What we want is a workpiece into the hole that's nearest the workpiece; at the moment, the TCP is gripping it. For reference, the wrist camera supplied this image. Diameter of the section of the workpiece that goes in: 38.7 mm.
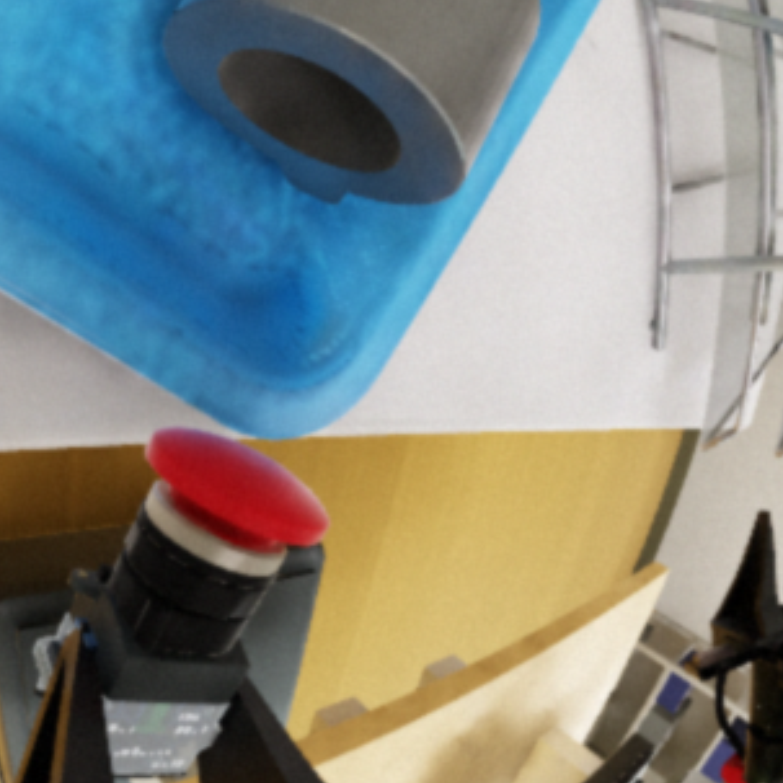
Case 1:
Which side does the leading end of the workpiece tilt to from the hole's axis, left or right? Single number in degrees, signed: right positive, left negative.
-1.0
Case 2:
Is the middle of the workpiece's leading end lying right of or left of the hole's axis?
right
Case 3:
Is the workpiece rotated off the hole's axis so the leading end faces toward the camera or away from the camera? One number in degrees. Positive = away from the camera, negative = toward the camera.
-5.1
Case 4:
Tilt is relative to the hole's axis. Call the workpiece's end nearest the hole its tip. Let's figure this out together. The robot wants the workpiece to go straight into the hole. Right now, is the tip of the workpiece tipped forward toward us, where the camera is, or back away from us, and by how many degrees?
Forward toward us, 5.1 degrees.
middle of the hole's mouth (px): (307, 114)
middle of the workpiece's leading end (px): (253, 456)
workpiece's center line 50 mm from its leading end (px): (148, 655)
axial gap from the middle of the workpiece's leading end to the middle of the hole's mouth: 68 mm
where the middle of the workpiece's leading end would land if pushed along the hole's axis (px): (410, 165)
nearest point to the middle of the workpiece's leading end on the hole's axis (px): (147, 399)
